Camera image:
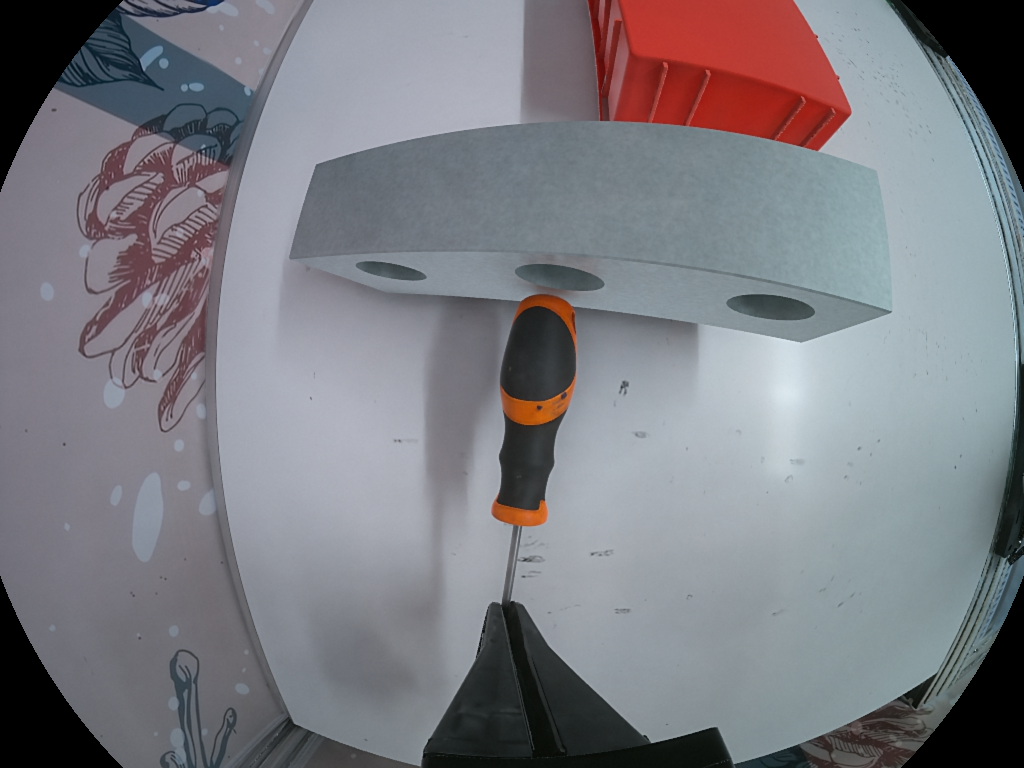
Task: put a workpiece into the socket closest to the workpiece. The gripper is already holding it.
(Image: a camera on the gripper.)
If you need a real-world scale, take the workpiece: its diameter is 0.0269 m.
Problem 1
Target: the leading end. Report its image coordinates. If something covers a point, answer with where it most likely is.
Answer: (548, 296)
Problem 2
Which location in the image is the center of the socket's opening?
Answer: (559, 278)
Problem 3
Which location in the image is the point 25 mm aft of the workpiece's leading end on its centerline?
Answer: (539, 364)
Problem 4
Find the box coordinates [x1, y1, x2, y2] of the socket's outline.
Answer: [514, 263, 604, 290]
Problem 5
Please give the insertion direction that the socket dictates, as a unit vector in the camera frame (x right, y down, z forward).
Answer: [0.16, -0.99, -0.04]
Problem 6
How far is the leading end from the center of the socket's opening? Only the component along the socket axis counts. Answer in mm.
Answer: 1.6 mm
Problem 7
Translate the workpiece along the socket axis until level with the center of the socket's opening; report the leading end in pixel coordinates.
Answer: (548, 292)
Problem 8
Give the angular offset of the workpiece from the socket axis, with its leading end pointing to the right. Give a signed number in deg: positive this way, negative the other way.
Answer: -1.5
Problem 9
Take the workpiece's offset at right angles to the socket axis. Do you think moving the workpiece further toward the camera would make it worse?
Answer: No
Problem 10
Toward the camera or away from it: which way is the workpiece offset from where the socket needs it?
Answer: Away
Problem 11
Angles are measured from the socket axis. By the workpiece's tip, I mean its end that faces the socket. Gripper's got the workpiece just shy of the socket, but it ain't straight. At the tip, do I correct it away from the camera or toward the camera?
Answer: Toward
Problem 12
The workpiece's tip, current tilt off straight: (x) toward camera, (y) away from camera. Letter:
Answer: y
